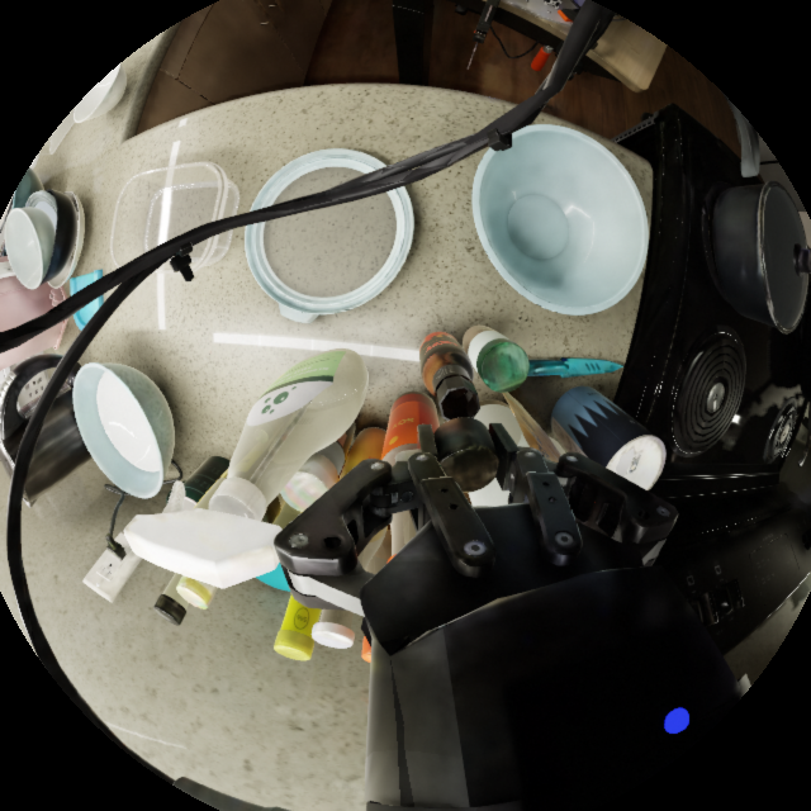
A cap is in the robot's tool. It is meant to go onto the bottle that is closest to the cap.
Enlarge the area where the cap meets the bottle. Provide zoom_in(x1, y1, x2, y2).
zoom_in(380, 360, 520, 500)
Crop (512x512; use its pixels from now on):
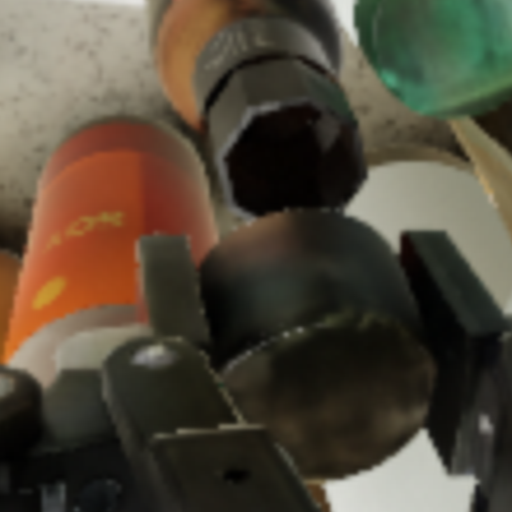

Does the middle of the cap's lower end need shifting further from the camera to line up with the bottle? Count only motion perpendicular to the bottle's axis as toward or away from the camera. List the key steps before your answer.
Leading end at [295, 296], bottle at [292, 166]
Gap along the axis ≈ 35.9 mm
Pushed straight on, it lands at [268, 198]
Its miss has a component of 22.7 px further from the camera
Scale that way ≈ 4.96 px/mm
Offset = 22.7 / 4.96 = 4.6 mm
Final answer: no

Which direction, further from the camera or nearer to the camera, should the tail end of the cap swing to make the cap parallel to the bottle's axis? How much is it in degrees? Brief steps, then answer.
If it were straight, the cap would be seen about 31° from end-on
It's seen about 41° from end-on
Its tail end leans 41 - 31 = 10° further from the camera, so its leading end points nearer to the camera
Final answer: 10 degrees nearer

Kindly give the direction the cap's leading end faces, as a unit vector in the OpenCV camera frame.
[-0.01, -0.54, 0.84]

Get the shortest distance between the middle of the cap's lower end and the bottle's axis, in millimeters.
7.5
